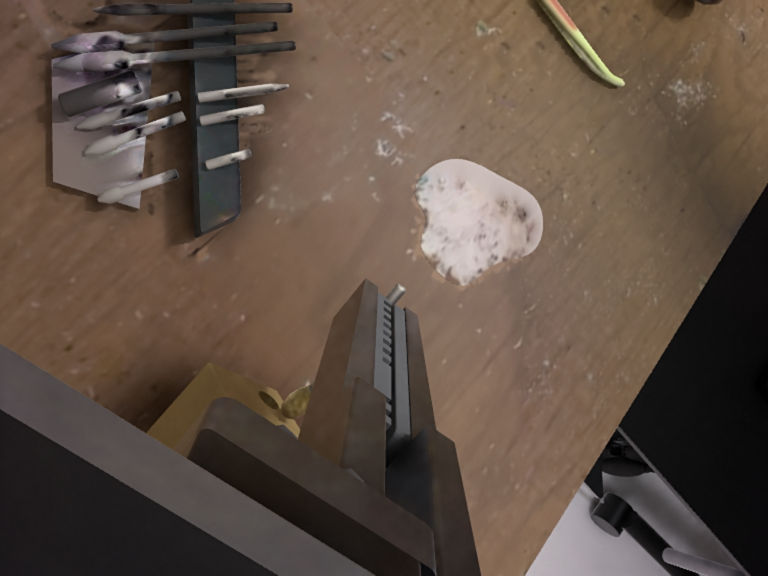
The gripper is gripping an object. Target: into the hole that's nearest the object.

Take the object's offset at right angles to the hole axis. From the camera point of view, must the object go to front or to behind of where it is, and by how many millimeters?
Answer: To behind, 4 mm
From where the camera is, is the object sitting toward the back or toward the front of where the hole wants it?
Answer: front
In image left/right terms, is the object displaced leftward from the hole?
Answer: No
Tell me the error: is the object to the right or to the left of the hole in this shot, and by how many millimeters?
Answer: To the right, 6 millimeters
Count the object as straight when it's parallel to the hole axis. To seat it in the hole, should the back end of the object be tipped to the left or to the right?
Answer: right
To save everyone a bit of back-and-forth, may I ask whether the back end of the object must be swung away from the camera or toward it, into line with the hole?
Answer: Away
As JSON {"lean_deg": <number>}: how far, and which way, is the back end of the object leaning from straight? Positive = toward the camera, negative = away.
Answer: {"lean_deg": 14}
